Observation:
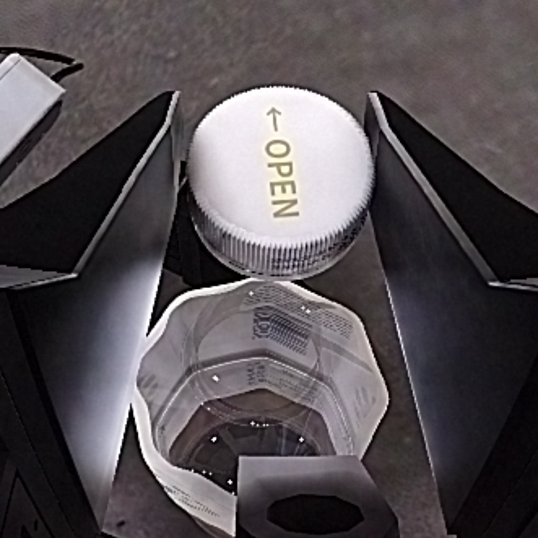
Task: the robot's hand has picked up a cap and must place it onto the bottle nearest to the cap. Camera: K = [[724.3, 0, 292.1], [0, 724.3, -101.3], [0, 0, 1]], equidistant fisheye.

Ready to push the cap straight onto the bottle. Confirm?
No. Tilt the cap's tail end 4.4 deg away from the viewer, pivoting on its leading end. Shift the cap 2.6 mm to the left and 15.2 mm toward the viewer. Then slide it straight on.
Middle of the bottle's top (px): (258, 335)
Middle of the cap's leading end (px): (277, 202)
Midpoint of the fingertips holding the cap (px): (278, 114)
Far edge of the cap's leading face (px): (279, 130)
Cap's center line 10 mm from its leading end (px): (280, 175)
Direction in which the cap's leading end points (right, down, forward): [-0.06, 0.77, 0.64]
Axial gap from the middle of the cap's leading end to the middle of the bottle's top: 26.7 mm
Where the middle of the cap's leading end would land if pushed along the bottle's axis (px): (274, 267)
